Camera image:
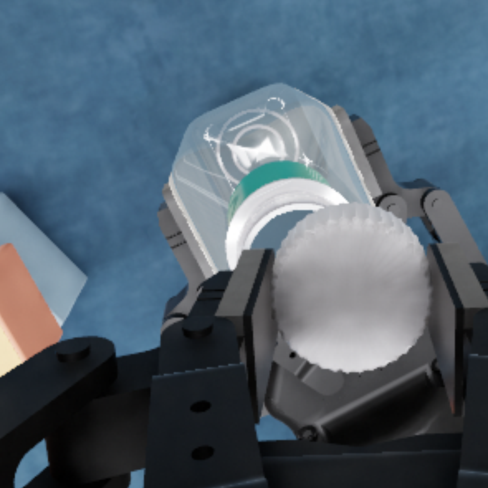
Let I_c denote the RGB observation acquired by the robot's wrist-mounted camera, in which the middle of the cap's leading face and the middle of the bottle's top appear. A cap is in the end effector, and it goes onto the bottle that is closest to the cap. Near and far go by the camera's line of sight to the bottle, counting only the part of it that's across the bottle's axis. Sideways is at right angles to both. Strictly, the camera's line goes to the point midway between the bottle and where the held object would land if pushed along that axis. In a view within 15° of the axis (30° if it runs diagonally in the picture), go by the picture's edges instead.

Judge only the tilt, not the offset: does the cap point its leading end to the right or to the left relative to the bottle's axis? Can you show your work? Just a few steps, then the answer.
Leading end at [351, 276]
10 mm back along its center line: [351, 292]
If it were straight, that would be at [359, 291]
The difference has a component of 8.0 px to the left
At about 4.51 px/mm, that's 8.0 / 4.51 = 1.8 mm
Its tail end leans asin(1.8 / 10) = 10° that way, so its leading end points to the right
Final answer: Right
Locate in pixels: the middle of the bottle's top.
[301, 261]
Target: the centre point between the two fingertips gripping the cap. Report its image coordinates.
[352, 295]
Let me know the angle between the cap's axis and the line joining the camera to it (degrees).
21°
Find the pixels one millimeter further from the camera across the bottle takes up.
3.7
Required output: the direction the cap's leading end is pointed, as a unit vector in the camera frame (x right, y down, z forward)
[-0.03, -0.20, 0.98]
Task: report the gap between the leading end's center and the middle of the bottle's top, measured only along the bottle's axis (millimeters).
14.6 mm
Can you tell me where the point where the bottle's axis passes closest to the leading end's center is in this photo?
[309, 280]
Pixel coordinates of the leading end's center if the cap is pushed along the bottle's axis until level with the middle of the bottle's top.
[339, 257]
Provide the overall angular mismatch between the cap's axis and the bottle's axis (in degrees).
11°
